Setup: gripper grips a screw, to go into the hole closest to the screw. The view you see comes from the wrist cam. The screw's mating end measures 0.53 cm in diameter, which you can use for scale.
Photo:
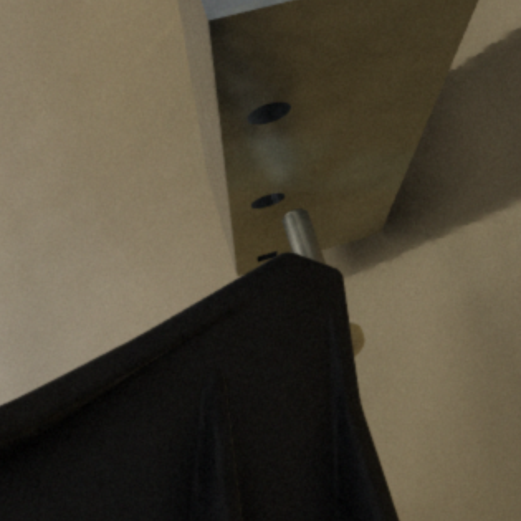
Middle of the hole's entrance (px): (268, 200)
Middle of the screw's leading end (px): (294, 214)
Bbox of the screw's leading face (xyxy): [281, 206, 307, 222]
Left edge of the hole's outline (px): (250, 206)
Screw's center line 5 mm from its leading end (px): (302, 237)
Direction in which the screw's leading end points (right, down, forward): [-0.32, -0.79, 0.52]
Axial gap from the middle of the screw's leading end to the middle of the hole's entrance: 4.5 mm
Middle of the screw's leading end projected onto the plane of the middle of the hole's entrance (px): (287, 193)

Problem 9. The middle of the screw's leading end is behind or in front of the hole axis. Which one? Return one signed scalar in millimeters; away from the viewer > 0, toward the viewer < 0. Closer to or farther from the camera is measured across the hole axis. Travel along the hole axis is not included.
-0.6

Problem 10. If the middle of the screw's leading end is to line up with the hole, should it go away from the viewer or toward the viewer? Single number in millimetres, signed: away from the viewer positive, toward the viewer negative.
0.6

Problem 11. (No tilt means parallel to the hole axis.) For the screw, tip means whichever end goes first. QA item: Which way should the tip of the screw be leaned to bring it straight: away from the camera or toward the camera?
The tip should be leaned 10° toward the camera.

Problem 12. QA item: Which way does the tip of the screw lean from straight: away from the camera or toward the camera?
The tip leans 10° away from the camera.
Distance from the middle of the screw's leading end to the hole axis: 4.0 mm
